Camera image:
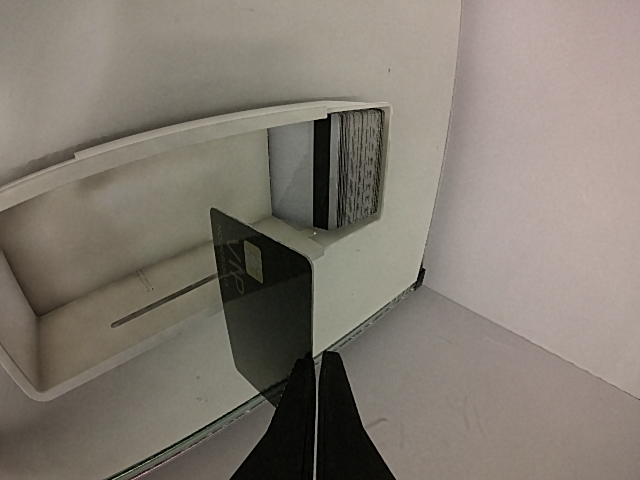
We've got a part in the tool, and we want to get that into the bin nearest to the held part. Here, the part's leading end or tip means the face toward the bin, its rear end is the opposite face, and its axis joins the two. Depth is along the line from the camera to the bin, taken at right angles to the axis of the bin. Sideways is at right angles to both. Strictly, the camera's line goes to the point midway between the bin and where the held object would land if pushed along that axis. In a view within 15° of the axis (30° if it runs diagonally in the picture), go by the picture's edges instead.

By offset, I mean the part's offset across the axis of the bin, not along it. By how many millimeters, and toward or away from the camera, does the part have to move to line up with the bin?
4.6 mm away from the camera.
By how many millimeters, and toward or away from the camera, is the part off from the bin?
4.6 mm toward the camera.
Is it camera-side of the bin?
Yes.
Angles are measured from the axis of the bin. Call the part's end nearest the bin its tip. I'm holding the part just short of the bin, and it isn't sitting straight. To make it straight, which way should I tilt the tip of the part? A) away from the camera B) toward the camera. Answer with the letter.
B
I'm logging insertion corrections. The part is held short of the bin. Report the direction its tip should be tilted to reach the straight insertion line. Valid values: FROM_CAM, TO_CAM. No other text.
TO_CAM
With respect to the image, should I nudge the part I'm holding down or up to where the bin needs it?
up
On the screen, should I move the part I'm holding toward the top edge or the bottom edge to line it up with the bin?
top
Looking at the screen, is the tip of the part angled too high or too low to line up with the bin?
Too low
